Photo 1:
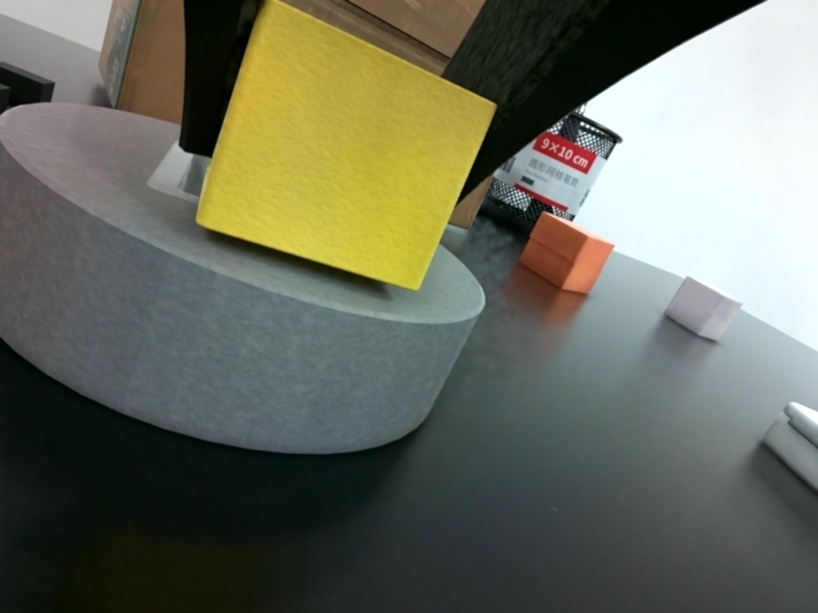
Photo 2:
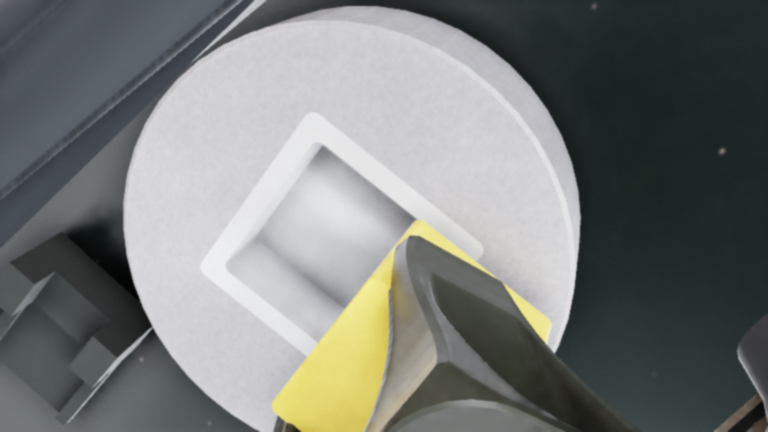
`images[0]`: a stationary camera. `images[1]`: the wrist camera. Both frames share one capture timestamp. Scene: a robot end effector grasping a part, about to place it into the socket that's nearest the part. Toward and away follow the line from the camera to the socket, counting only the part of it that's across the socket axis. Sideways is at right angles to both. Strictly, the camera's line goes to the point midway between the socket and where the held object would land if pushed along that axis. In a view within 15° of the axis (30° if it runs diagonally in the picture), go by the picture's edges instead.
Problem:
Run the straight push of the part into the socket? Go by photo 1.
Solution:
No. Swing the part's back end 2.1° toward the camera, pivoting on its leading end. Shift the part 7 mm left and 24 mm away from the camera. Then slide it straight in.
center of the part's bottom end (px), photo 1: (303, 230)
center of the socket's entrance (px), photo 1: (277, 200)
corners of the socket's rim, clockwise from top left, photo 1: (195, 150), (346, 207), (372, 257), (176, 189)
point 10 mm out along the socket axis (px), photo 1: (293, 155)
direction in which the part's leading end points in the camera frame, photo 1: [-0.38, 0.88, 0.28]
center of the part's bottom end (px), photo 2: (435, 329)
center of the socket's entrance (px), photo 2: (335, 259)
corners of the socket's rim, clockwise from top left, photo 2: (316, 138), (456, 250), (352, 370), (222, 267)
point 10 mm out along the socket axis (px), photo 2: (320, 277)
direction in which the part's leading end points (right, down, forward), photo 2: [0.28, -0.31, 0.91]
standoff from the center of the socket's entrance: 2 mm
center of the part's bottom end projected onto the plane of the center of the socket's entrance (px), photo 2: (437, 323)
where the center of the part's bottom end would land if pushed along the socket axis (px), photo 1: (298, 243)
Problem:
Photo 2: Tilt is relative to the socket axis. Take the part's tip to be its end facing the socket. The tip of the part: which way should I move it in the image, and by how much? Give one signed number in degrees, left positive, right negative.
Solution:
2.4°
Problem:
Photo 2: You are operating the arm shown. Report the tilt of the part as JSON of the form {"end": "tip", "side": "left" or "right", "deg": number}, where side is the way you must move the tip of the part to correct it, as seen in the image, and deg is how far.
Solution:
{"end": "tip", "side": "left", "deg": 2.4}
